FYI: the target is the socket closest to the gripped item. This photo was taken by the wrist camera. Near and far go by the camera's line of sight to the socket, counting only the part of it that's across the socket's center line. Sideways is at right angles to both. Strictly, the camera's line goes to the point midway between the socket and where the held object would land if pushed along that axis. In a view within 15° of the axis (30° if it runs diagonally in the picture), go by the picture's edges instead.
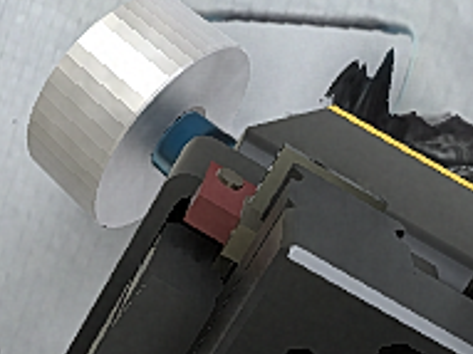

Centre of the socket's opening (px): (178, 138)
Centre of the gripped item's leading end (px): (176, 138)
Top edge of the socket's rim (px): (203, 107)
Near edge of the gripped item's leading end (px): (166, 129)
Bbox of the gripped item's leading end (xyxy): [151, 110, 200, 166]
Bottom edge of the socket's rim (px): (153, 169)
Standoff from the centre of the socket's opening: 1 mm
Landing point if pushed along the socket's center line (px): (173, 135)
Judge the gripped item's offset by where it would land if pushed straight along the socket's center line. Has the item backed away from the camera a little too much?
No
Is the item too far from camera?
No
